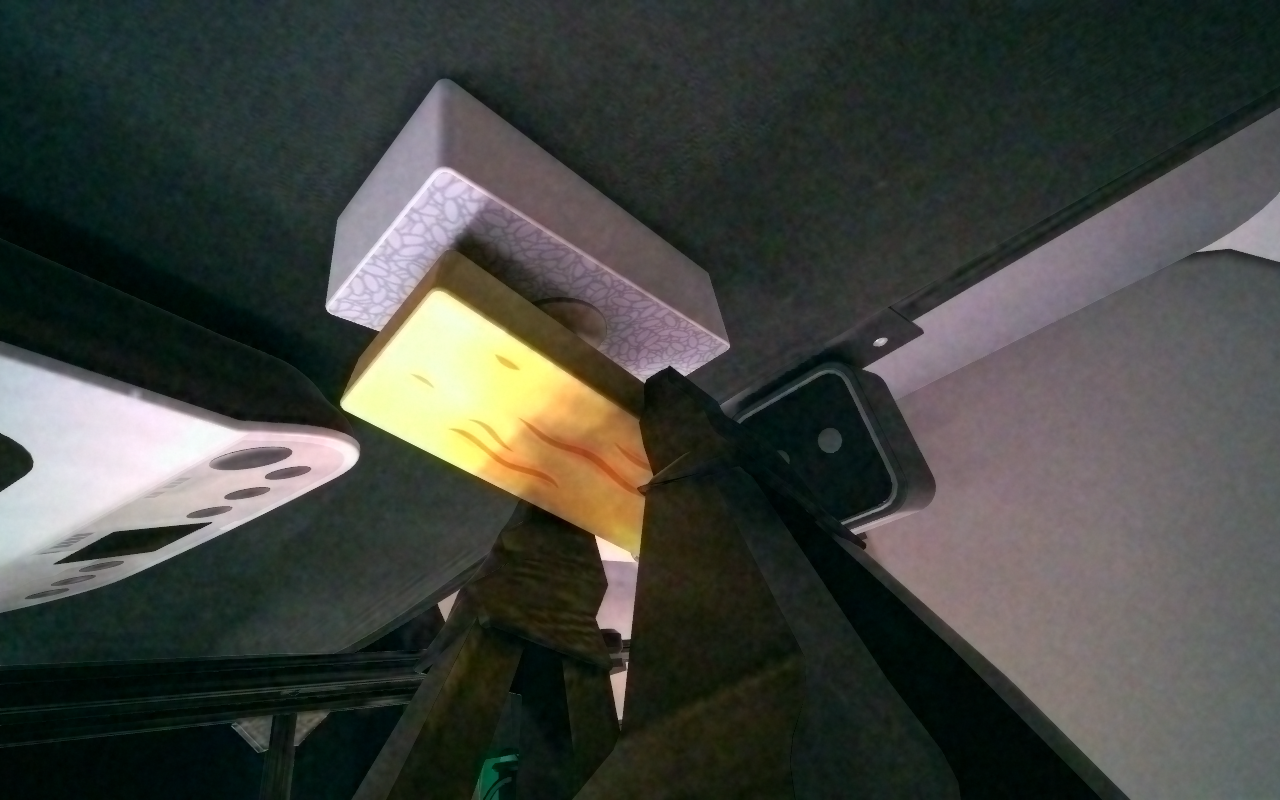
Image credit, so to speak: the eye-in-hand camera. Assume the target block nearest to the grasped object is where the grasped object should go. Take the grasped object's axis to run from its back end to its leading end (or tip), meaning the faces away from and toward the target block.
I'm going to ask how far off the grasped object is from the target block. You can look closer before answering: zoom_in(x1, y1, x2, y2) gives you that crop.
zoom_in(180, 20, 860, 700)
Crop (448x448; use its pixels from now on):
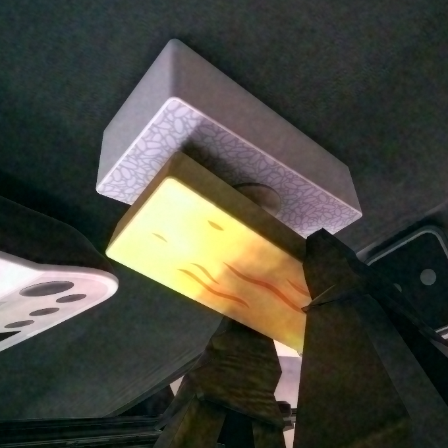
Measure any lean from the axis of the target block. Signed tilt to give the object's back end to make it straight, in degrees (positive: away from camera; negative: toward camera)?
+18°
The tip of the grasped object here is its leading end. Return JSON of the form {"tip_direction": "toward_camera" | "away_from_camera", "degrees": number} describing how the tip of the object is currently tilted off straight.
{"tip_direction": "away_from_camera", "degrees": 18}
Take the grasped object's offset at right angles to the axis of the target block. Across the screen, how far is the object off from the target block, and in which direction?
6 mm to the right
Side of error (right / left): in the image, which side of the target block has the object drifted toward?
Right
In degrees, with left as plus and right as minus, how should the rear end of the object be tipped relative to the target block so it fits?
-5°
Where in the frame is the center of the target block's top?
(248, 207)
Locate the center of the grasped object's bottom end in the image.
(278, 270)
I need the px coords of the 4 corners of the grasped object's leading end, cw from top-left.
(178, 145), (403, 306), (339, 346), (115, 224)
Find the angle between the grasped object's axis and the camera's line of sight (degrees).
44
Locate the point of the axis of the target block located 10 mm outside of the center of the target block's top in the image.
(252, 237)
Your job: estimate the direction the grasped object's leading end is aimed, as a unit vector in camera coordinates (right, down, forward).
[-0.07, -0.66, 0.75]
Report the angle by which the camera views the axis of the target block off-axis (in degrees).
53
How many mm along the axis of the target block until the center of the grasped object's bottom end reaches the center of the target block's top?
21 mm
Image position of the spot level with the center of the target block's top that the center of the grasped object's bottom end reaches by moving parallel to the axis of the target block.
(269, 205)
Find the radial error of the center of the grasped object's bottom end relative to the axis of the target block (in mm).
6
